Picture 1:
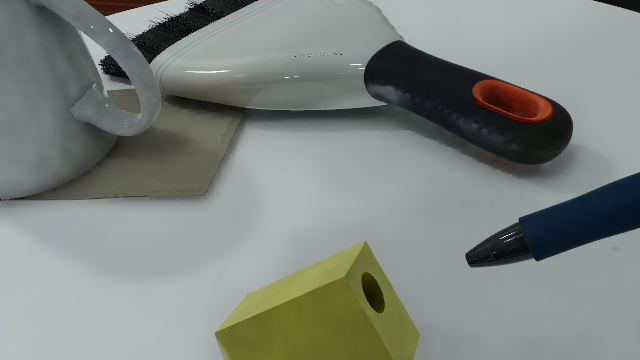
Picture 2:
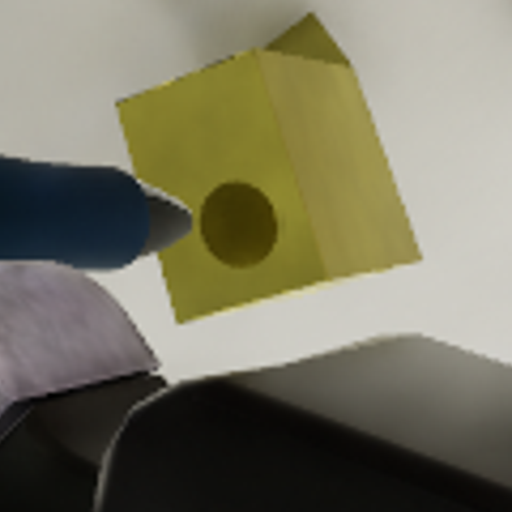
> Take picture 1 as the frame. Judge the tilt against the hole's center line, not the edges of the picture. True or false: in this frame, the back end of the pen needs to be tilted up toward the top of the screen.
True
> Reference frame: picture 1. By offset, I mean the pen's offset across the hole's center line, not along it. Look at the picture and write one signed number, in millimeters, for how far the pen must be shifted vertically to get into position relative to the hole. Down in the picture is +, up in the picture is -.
-1.8 mm
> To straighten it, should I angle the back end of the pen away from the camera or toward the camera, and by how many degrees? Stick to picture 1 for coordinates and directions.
Toward the camera, 5 degrees
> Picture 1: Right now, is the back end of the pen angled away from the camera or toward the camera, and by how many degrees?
Away from the camera, 5 degrees
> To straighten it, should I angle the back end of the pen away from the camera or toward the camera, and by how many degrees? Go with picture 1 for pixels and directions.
Toward the camera, 5 degrees
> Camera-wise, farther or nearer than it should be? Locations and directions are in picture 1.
Nearer
